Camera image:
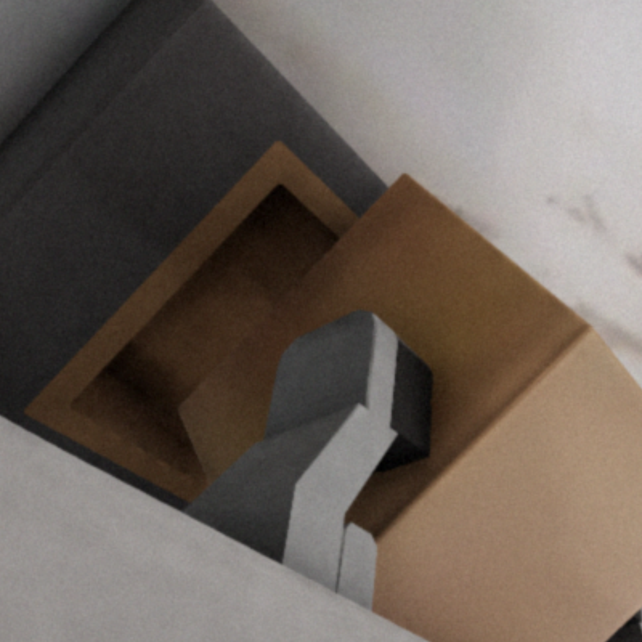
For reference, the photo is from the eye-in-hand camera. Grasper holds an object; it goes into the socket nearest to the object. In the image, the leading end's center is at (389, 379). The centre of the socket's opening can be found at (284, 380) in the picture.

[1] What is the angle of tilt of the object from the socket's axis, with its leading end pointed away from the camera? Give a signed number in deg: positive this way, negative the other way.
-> 0
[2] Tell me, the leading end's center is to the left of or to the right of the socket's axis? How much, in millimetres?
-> 19 mm right
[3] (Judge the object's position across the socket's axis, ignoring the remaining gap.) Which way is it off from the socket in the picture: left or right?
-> Right
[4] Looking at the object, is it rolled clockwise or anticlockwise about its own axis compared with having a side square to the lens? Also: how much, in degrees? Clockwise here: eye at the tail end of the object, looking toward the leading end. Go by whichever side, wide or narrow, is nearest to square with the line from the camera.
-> 9 degrees anticlockwise
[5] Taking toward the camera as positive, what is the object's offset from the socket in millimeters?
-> 2 mm
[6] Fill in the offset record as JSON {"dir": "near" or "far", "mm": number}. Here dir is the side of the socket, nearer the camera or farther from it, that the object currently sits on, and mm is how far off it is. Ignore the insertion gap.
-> {"dir": "near", "mm": 2}
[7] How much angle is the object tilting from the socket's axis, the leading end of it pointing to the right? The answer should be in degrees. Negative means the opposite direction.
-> -2
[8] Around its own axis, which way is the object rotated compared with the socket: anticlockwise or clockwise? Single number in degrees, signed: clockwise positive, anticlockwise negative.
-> +1
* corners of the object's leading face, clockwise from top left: (404, 170), (565, 355), (379, 539), (171, 409)
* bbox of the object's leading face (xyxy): [171, 170, 565, 539]
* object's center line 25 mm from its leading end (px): (441, 445)
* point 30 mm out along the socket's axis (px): (324, 458)
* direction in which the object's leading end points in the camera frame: [-0.46, -0.54, 0.70]
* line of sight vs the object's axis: 37 degrees
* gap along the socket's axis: 21 mm
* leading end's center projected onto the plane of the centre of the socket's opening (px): (357, 331)
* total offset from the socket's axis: 19 mm
